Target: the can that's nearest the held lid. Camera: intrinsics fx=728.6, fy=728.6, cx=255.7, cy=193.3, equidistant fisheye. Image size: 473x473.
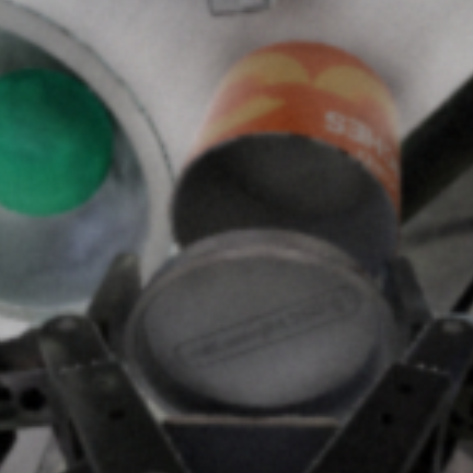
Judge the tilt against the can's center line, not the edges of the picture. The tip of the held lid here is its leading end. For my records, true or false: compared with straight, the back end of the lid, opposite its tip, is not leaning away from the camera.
True

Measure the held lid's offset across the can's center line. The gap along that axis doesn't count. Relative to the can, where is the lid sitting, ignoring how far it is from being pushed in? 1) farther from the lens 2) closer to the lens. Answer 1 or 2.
1

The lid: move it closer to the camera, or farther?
Closer

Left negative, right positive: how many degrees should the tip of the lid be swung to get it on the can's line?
8°
